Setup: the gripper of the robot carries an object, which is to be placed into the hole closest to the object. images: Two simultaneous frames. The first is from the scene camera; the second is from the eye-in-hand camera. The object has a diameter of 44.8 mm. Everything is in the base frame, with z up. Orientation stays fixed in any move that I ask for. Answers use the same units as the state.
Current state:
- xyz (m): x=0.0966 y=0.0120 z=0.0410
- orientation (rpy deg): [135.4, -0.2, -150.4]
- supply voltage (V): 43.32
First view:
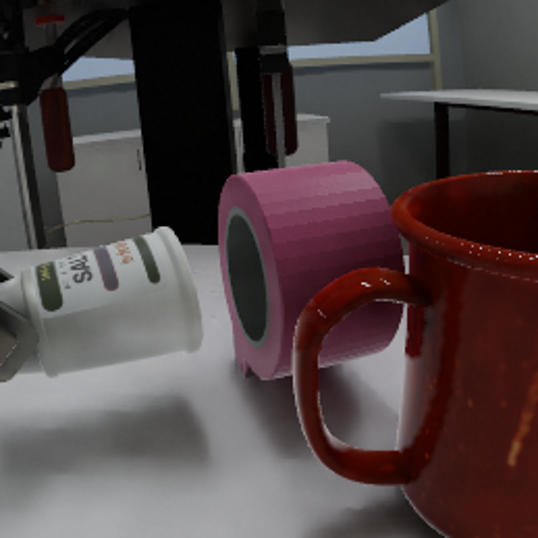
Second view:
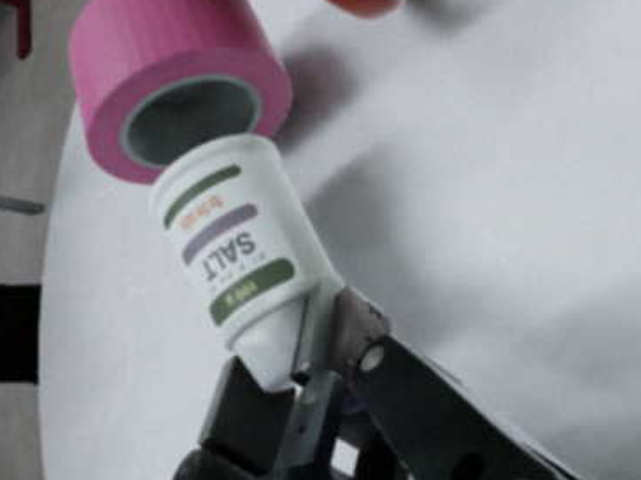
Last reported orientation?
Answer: [135.4, -0.2, -150.4]

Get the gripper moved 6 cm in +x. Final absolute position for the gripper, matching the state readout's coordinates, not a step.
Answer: x=0.1566 y=0.0120 z=0.0410
